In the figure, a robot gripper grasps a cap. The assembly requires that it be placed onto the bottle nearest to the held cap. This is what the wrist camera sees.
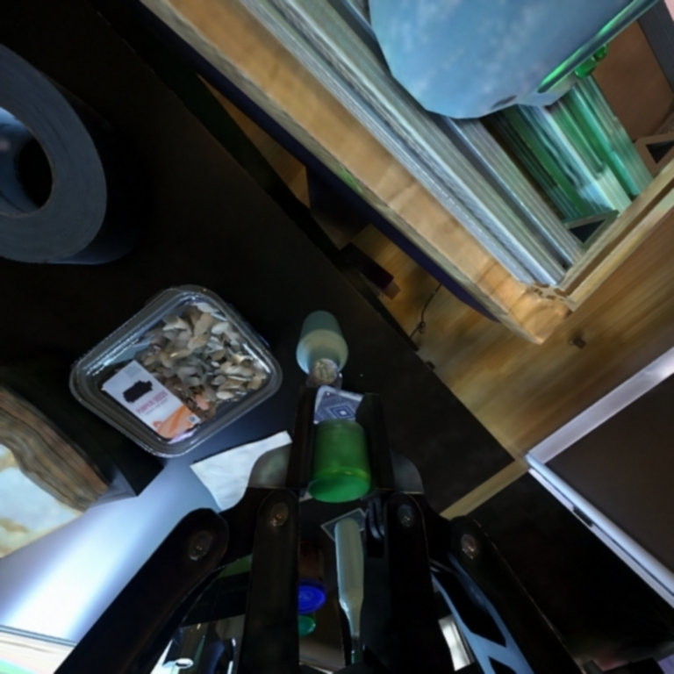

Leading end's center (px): x=336, y=435
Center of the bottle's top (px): x=325, y=396
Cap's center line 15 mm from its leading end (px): x=337, y=472
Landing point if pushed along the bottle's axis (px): x=331, y=390
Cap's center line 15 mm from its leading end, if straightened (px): x=339, y=466
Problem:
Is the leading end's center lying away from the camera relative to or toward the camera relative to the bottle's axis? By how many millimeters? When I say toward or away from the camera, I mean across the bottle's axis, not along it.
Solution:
3.9 mm toward
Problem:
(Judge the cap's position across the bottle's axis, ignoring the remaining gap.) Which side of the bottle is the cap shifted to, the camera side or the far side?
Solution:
The camera side, 3.9 mm.
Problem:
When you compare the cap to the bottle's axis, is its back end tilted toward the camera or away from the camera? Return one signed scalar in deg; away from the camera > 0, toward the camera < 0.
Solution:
14.3
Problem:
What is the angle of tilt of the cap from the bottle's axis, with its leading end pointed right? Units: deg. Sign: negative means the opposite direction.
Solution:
3.7
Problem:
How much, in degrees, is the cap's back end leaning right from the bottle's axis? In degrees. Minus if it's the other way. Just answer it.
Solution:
-3.7
